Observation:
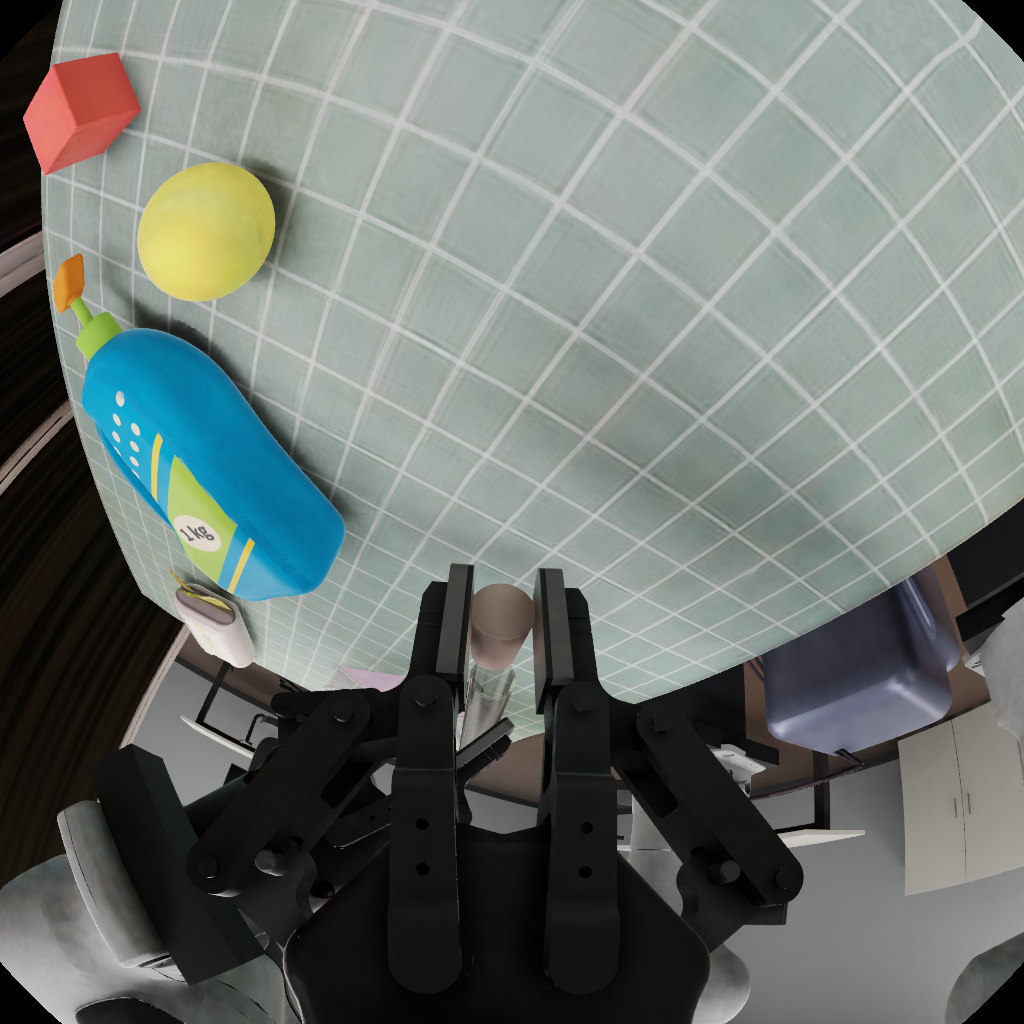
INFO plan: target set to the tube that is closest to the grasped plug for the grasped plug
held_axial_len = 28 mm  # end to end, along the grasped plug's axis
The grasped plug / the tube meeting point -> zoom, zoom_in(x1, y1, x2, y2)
zoom_in(390, 600, 560, 770)
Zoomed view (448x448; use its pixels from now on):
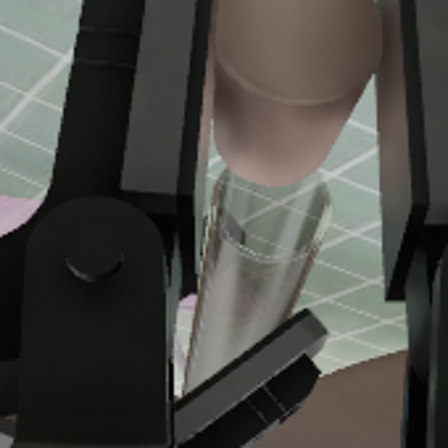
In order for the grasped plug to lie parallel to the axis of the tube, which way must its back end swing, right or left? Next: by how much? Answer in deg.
0°
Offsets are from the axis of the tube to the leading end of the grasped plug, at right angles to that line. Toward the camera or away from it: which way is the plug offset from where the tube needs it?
Toward
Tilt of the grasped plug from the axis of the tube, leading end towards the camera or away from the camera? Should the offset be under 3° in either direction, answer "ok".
ok
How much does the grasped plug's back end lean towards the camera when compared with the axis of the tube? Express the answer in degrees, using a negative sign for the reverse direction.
-2
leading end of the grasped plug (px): (272, 134)
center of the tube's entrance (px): (271, 203)
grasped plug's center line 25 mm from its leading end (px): (295, 38)
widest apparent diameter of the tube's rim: 108 px
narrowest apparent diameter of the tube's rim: 98 px
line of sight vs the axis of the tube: 21°
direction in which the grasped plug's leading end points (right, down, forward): [-0.14, 0.68, 0.72]
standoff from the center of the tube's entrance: 35.8 mm
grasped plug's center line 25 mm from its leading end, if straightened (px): (293, 44)
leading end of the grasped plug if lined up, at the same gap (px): (298, 109)
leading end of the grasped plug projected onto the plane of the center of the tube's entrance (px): (249, 225)
